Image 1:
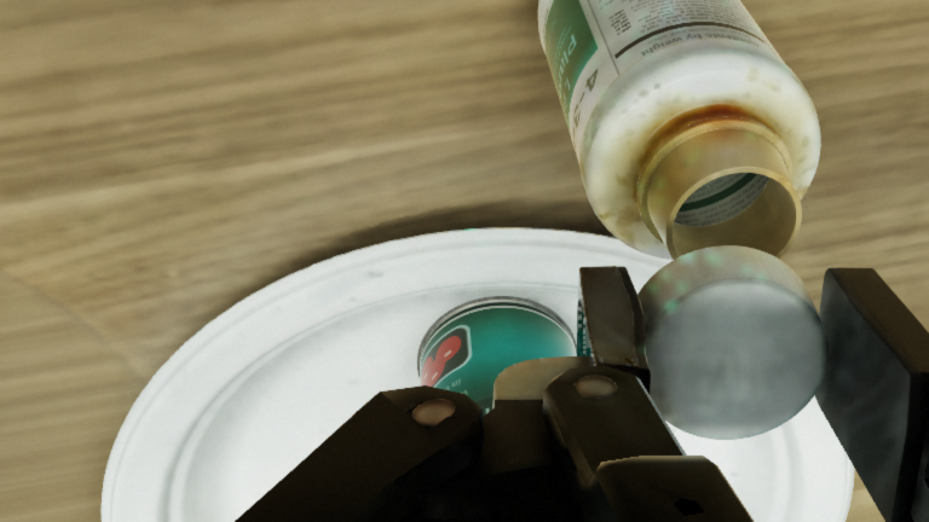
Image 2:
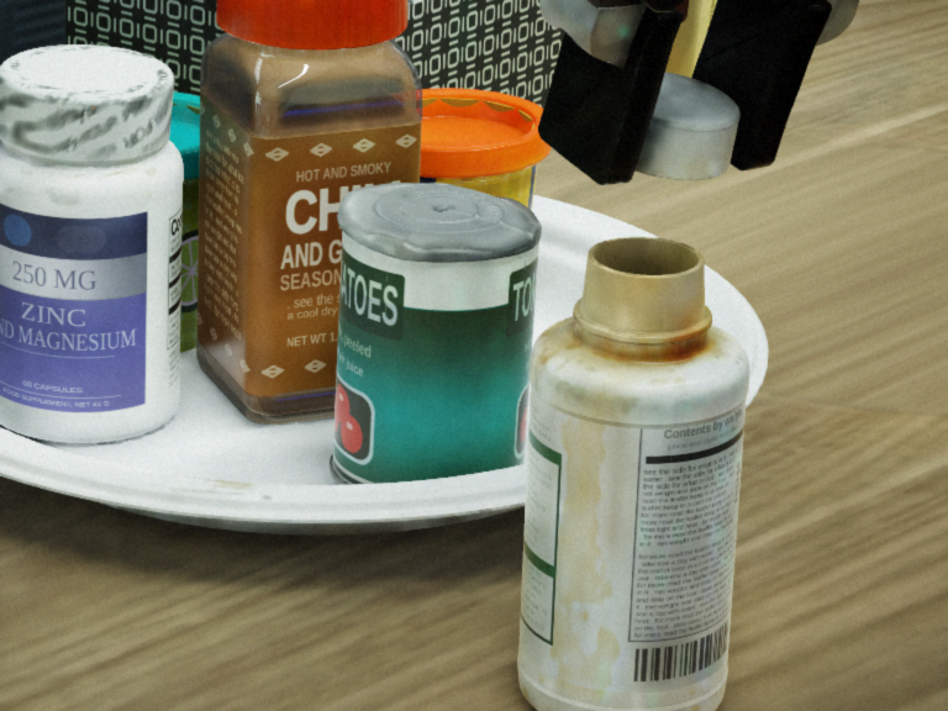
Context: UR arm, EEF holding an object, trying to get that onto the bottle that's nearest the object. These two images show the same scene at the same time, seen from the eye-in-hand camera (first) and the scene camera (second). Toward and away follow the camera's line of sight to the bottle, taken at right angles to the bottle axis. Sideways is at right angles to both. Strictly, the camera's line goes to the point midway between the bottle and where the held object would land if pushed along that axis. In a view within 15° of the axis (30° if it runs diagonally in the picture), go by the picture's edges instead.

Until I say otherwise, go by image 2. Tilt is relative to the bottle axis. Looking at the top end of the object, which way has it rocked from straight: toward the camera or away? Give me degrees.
Toward the camera, 4°
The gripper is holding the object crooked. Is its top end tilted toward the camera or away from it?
toward
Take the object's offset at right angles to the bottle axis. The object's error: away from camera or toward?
Away from the camera.
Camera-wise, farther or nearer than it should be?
Farther
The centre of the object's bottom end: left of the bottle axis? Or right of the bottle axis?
right
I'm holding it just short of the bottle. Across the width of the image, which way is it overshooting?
To the right.
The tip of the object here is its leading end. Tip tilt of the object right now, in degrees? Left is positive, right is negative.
+10°
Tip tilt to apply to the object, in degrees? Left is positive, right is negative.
-10°
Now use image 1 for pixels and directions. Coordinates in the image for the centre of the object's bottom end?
(718, 326)
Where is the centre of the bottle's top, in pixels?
(734, 226)
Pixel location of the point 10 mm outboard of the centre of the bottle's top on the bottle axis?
(751, 262)
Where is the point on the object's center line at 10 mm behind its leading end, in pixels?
(732, 360)
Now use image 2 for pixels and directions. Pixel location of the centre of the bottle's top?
(646, 256)
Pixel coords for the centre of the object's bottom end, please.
(657, 151)
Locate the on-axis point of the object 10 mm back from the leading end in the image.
(669, 103)
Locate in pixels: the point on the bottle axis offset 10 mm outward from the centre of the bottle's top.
(649, 206)
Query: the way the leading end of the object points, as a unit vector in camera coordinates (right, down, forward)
[-0.20, 0.87, 0.44]
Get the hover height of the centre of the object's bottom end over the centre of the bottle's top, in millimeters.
18 mm
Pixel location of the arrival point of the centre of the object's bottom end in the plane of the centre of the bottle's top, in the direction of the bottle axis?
(651, 240)
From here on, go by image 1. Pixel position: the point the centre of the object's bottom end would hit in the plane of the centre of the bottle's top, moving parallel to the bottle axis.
(690, 258)
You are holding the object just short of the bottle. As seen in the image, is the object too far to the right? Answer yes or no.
No
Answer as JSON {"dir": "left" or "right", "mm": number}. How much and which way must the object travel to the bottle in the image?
{"dir": "right", "mm": 8}
